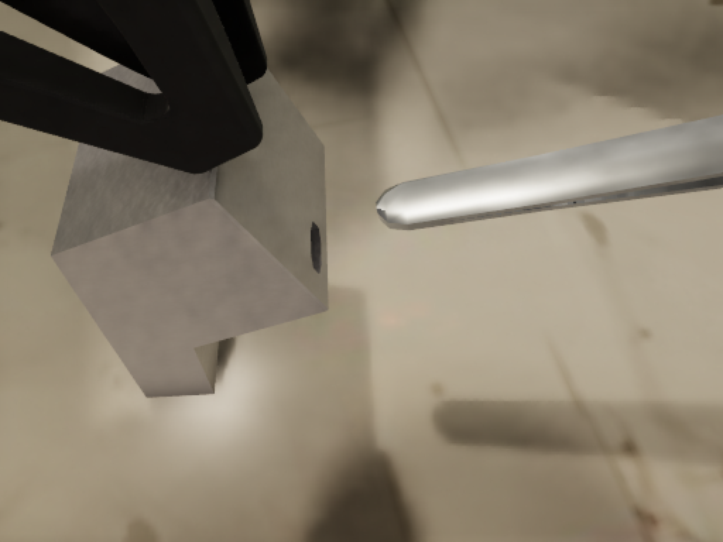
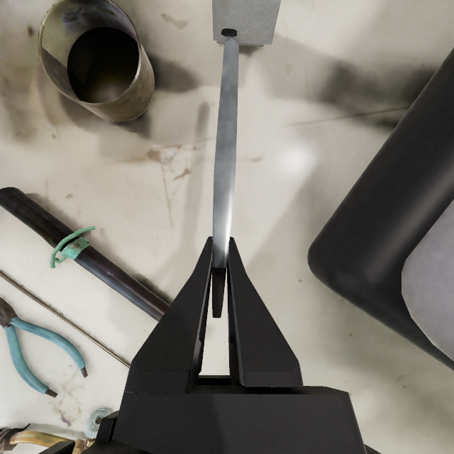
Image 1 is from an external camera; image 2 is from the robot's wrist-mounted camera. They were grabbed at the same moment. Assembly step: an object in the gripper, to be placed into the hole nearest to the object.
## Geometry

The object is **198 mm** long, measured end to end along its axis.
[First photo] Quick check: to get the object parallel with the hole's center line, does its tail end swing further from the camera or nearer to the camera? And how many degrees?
nearer, 9.5°

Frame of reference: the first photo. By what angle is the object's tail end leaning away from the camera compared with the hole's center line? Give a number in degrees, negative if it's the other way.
9.5

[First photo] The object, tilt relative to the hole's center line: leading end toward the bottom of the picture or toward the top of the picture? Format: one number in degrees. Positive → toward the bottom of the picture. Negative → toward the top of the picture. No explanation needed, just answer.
-7.9

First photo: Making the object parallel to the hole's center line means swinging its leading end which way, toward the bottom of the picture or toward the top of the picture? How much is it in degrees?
down, 7.9°

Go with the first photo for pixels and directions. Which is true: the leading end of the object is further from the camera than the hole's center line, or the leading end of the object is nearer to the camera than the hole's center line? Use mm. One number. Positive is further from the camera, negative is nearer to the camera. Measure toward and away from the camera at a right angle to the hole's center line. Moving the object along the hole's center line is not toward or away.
-0.4
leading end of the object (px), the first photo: (378, 210)
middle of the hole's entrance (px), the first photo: (316, 247)
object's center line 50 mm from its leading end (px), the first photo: (625, 168)
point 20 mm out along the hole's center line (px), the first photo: (401, 220)
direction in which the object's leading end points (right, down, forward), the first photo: [-0.98, 0.16, 0.15]
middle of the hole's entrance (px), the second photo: (229, 32)
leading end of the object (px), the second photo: (231, 41)
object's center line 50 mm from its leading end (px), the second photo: (228, 102)
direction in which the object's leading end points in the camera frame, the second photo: [0.05, -0.99, 0.09]
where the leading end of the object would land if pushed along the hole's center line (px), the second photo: (232, 28)
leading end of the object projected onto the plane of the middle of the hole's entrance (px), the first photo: (310, 232)

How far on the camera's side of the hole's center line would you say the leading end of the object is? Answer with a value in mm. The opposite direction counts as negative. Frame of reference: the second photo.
2.5

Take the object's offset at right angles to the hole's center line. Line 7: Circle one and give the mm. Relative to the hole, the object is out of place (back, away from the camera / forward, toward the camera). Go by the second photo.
Forward, toward the camera, 2.5 mm
